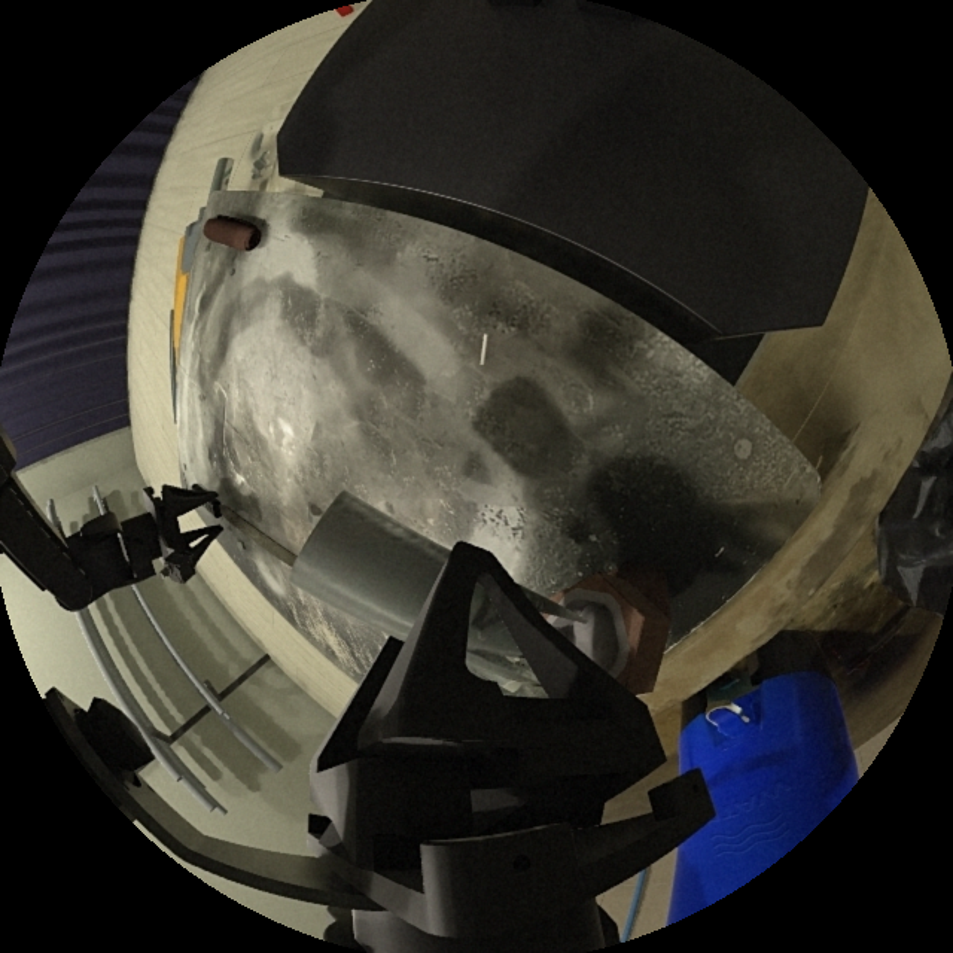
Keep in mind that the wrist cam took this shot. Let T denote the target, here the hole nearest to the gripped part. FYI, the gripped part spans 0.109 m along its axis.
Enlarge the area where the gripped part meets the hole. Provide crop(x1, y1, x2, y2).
crop(100, 340, 600, 840)
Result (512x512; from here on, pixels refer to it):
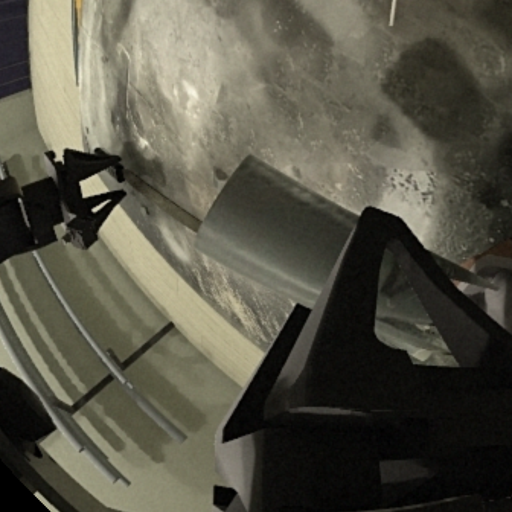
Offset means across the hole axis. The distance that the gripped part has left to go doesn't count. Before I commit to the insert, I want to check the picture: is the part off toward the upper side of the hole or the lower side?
It's off toward the lower side in the picture.
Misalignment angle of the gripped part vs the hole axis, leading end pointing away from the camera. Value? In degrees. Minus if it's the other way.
-8
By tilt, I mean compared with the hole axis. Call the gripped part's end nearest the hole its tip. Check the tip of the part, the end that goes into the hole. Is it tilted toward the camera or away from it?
Toward the camera
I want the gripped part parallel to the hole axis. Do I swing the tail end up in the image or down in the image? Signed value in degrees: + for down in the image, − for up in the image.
+12
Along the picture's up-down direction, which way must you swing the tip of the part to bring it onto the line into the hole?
Upward
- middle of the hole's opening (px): (491, 310)
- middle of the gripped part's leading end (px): (472, 319)
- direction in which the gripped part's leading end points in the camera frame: [0.84, 0.50, 0.21]
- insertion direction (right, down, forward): [0.82, 0.37, 0.43]
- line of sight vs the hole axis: 39 degrees
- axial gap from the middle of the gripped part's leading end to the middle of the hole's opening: 0.012 m
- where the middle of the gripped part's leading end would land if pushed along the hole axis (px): (490, 320)
